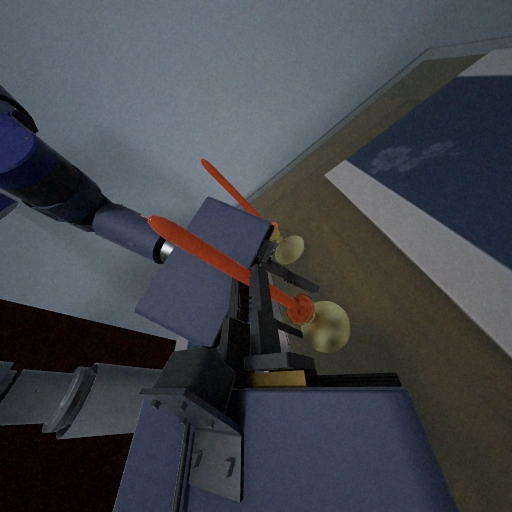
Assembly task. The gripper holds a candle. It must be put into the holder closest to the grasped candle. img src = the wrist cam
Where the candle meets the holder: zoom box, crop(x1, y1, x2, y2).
crop(260, 270, 360, 370)
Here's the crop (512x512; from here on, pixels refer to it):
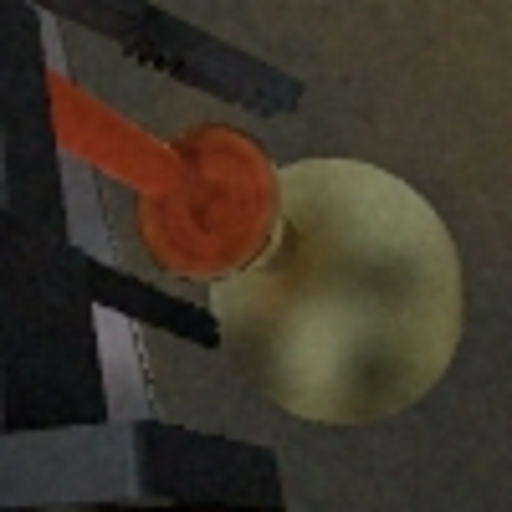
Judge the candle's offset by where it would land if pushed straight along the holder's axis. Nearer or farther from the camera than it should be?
farther
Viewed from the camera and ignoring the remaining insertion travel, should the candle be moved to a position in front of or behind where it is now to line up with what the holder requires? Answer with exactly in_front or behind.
in_front
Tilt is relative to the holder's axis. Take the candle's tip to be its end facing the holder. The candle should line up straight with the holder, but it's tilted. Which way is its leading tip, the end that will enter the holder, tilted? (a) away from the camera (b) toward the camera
a
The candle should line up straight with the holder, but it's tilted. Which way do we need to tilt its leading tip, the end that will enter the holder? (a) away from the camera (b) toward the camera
b
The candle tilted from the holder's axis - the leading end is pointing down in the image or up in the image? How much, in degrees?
up, 1°
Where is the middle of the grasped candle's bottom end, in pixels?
x=159, y=171
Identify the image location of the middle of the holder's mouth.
x=202, y=198
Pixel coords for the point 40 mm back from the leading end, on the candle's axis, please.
x=71, y=118
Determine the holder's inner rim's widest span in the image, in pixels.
142 px
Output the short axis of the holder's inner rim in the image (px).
125 px
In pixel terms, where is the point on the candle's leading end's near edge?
x=180, y=185
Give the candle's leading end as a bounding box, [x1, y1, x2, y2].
[135, 145, 184, 198]
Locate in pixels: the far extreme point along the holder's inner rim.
x=153, y=165
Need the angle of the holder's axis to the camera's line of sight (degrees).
33°
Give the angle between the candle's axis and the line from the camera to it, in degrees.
28°
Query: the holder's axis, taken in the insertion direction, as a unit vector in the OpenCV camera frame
[0.63, 0.50, 0.60]
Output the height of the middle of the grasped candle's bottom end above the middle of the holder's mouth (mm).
6.9 mm
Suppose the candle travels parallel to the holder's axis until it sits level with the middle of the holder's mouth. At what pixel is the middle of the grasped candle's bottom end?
x=175, y=182
